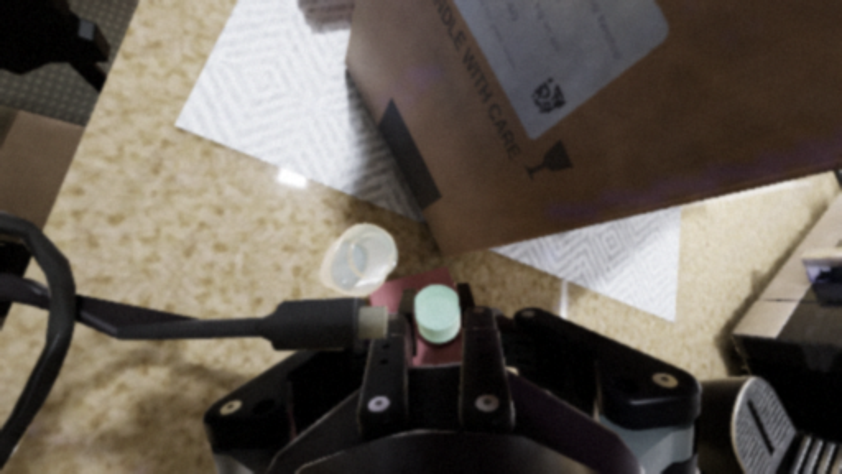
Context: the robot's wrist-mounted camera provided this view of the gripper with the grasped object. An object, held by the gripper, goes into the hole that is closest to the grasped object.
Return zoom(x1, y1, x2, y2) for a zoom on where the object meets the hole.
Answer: zoom(360, 240, 530, 410)
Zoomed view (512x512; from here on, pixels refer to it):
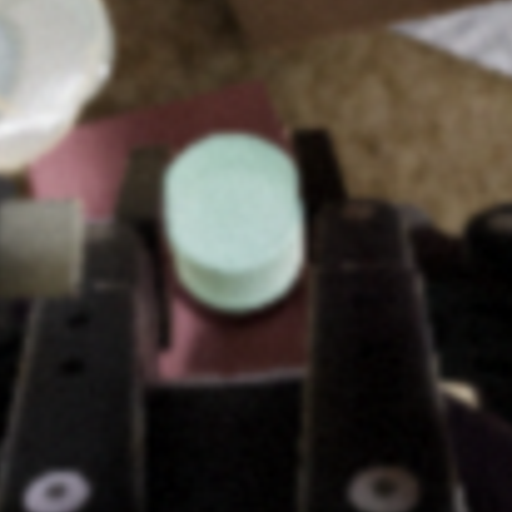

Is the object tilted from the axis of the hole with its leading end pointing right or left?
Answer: right

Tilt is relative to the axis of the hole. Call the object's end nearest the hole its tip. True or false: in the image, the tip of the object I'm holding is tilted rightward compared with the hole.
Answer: True

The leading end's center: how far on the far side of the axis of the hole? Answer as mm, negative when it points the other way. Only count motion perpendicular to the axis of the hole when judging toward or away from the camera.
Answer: -0.2

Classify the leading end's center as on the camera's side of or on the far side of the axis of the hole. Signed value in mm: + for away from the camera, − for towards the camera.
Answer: -0.2

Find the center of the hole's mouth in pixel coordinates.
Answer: [233, 259]

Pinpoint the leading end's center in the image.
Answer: [237, 245]

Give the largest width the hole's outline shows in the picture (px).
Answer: 138

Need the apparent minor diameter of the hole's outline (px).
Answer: 130

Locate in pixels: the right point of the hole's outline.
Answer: [302, 263]

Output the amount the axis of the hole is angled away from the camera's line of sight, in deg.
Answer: 24

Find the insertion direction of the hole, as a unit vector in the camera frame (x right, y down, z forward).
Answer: [0.02, 0.65, 0.76]

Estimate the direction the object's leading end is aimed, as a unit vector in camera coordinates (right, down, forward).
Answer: [0.10, 0.60, 0.79]

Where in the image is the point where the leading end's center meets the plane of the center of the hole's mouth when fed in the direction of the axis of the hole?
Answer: [236, 260]

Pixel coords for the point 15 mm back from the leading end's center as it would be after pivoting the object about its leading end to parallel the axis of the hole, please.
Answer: [239, 207]
